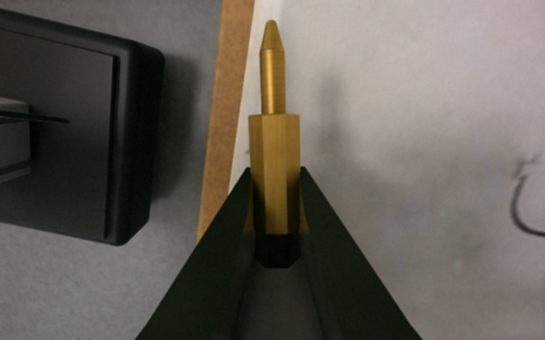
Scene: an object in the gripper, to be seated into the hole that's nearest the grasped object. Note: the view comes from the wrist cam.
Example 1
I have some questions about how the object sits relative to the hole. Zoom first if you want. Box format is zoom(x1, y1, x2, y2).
zoom(170, 10, 440, 280)
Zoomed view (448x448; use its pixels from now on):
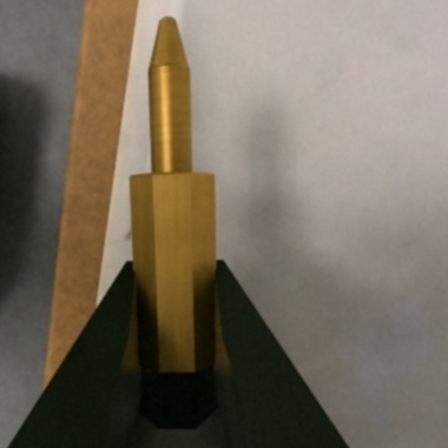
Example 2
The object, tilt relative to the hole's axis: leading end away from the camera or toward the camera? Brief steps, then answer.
If it were straight, the object would be seen about 41° from end-on
It's seen about 70° from end-on
Its rear end leans 70 - 41 = 29° away from the camera, so its leading end points toward the camera
Answer: Toward
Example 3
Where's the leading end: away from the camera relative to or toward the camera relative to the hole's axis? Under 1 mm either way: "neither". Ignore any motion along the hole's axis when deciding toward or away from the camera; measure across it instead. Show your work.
Leading end at (177,358), hole at (176,390)
Gap along the axis ≈ 4.0 mm
Pushed straight in, it lands at (178,375)
Its miss has a component of 15.1 px away from the camera
Scale that way ≈ 5.14 px/mm
Offset = 15.1 / 5.14 = 2.9 mm
Answer: Away
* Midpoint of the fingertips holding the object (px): (176,287)
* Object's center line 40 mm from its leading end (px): (169,88)
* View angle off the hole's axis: 38 degrees
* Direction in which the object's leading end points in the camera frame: [0.03, 0.99, 0.14]
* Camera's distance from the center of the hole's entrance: 7.0 cm
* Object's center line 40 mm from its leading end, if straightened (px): (169,89)
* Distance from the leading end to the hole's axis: 2.9 mm
